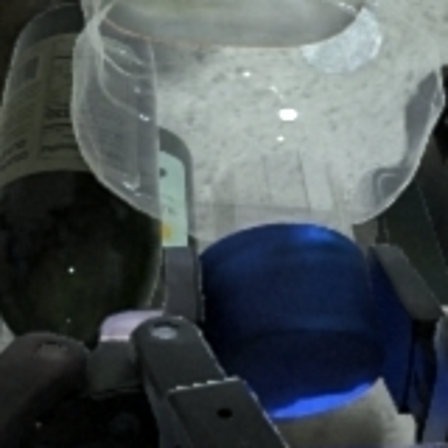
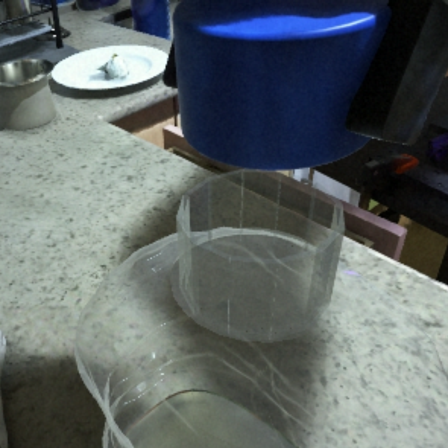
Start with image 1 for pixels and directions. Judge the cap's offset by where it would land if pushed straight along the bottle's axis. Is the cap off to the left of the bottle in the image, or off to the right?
It's off to the left.
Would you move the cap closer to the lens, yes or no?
No
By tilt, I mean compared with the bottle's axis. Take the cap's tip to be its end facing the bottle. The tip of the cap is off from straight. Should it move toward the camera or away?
away
